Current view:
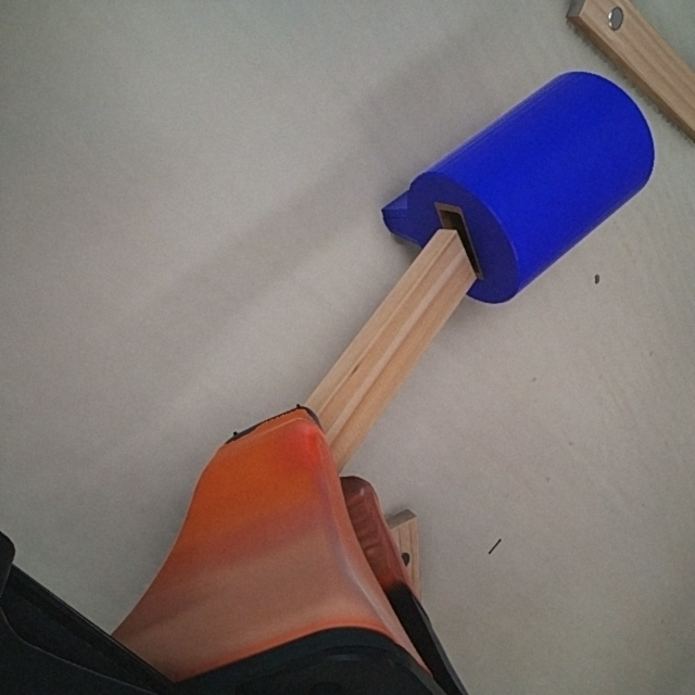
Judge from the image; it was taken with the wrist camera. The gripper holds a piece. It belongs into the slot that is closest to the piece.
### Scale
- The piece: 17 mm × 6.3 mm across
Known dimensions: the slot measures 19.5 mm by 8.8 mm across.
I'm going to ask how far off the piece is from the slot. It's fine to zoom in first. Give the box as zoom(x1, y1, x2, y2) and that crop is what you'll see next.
zoom(190, 120, 550, 480)
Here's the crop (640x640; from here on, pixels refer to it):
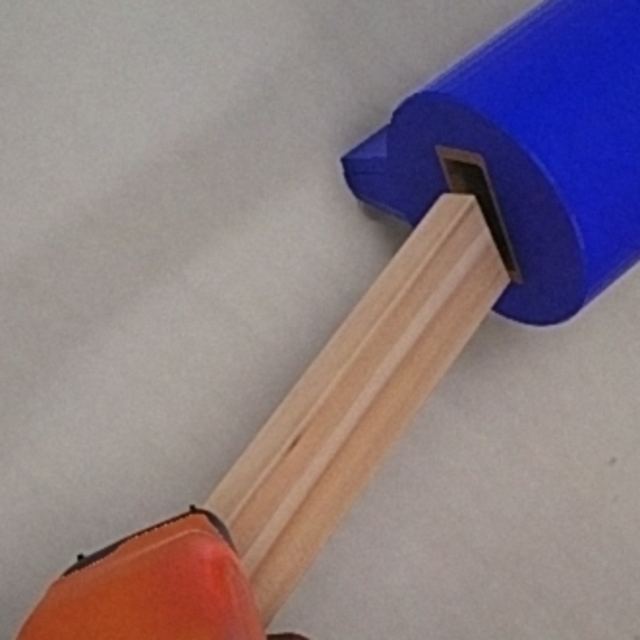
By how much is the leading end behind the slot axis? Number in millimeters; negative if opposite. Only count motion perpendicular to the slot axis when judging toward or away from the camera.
-2.2
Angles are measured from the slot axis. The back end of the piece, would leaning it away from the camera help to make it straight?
Yes
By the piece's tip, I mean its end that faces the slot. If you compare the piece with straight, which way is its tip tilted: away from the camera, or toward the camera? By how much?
Away from the camera, 8 degrees
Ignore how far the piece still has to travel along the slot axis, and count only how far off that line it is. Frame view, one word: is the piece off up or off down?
down
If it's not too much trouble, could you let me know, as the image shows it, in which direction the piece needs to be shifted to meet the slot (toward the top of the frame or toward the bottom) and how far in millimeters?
Toward the top of the frame, 2.4 mm
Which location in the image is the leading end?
(477, 236)
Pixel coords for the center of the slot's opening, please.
(479, 215)
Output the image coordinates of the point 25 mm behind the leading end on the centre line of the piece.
(393, 351)
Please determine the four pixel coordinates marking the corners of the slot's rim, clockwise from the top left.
(442, 157), (481, 165), (516, 272), (478, 261)
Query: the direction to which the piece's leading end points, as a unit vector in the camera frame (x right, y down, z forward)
[0.55, -0.72, 0.43]
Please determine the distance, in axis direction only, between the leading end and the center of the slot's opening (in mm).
3.8 mm
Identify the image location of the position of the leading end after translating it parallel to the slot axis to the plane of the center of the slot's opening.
(495, 223)
